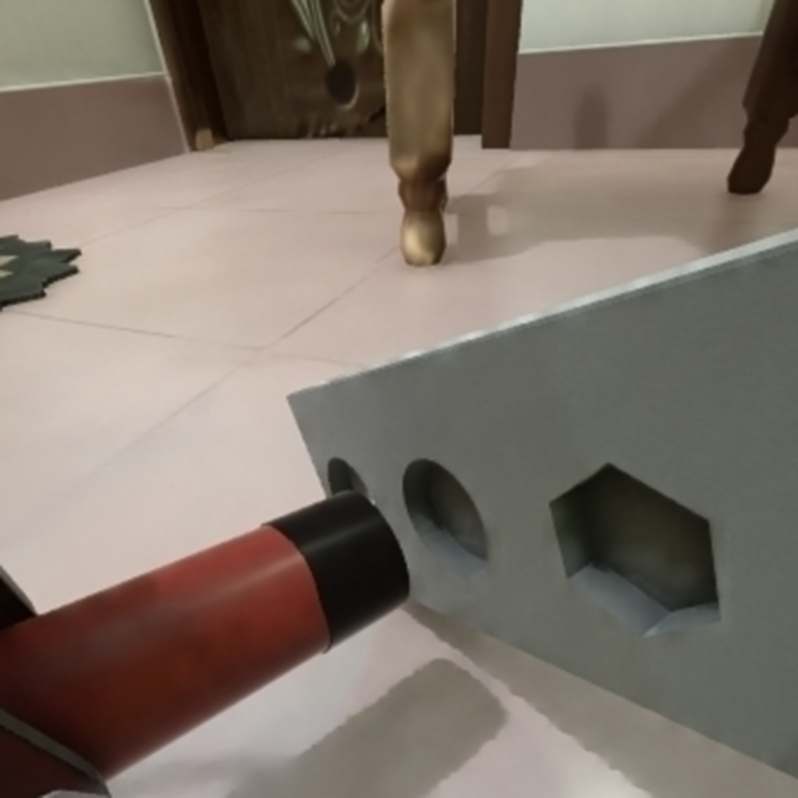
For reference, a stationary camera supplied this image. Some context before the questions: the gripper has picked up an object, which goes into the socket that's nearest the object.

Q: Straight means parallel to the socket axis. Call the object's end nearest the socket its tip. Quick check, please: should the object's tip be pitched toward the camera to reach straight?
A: Yes
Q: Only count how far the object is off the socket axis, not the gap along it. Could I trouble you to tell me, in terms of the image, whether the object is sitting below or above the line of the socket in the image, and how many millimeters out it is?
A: Above, 2.2 mm
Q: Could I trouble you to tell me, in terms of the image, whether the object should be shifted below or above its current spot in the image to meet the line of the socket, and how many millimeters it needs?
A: Below, 2.2 mm
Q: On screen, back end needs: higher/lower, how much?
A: Lower, 2.1°
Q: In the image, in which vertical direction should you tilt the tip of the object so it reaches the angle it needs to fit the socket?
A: Up
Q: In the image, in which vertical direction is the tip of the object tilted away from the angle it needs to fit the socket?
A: Down
